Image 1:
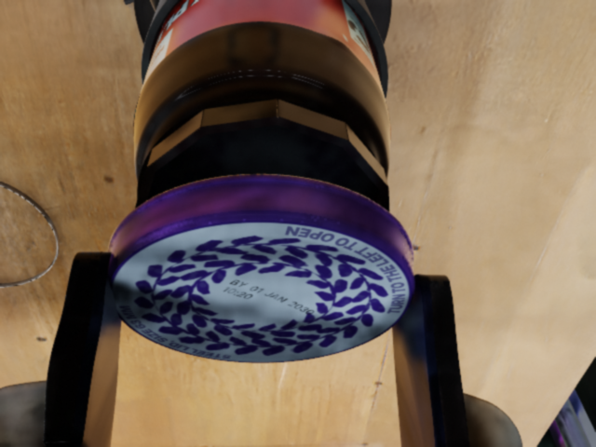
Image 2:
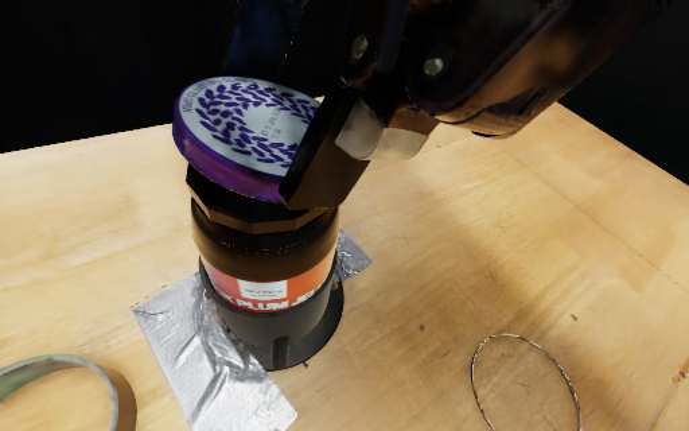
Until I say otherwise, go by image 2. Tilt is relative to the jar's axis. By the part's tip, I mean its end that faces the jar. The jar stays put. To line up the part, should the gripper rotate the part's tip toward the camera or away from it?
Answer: Rotate the tip 5.4° away from the camera.
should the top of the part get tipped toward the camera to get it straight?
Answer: yes
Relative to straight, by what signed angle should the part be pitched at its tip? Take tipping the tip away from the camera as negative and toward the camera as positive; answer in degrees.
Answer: -5.4°
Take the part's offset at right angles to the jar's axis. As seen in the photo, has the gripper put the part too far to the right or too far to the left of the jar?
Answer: It has put it too far to the right.
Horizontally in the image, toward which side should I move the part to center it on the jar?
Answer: The left.
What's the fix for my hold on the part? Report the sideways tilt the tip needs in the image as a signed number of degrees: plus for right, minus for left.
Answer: 12.8°
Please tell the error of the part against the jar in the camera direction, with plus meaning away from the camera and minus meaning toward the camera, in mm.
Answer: +1.0 mm
